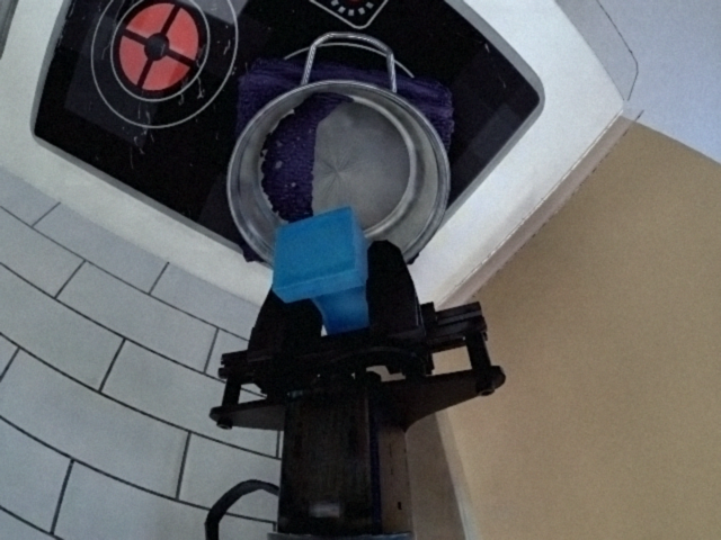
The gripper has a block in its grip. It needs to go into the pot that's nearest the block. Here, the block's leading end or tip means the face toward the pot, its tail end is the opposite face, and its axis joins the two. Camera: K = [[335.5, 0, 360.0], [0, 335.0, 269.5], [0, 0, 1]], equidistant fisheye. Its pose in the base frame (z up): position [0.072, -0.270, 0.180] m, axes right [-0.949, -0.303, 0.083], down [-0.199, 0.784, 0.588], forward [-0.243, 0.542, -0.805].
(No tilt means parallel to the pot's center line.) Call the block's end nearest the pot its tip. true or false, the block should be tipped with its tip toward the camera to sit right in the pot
false
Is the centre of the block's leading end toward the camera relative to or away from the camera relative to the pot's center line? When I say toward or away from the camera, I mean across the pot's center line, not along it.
away
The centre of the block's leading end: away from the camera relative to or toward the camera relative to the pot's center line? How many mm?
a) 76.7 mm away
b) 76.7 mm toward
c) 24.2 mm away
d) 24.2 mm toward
c
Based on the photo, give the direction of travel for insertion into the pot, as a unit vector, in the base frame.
[0.00, 0.00, -1.00]
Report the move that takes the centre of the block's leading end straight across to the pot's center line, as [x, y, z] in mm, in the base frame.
[6.7, -23.3, 0.0]
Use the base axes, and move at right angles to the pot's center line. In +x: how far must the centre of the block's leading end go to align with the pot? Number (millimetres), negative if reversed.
6.7
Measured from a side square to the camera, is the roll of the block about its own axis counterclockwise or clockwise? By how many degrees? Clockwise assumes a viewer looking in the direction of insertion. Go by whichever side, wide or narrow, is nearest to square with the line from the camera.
counterclockwise, 17°
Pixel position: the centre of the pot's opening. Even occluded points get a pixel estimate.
(339, 195)
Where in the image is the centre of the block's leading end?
(340, 262)
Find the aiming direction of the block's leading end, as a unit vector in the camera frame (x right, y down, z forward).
[-0.09, -0.82, 0.56]
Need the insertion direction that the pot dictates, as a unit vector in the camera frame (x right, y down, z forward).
[-0.08, -0.59, 0.80]
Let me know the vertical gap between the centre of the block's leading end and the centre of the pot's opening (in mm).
15.2 mm
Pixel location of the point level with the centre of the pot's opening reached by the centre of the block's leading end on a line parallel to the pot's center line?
(339, 243)
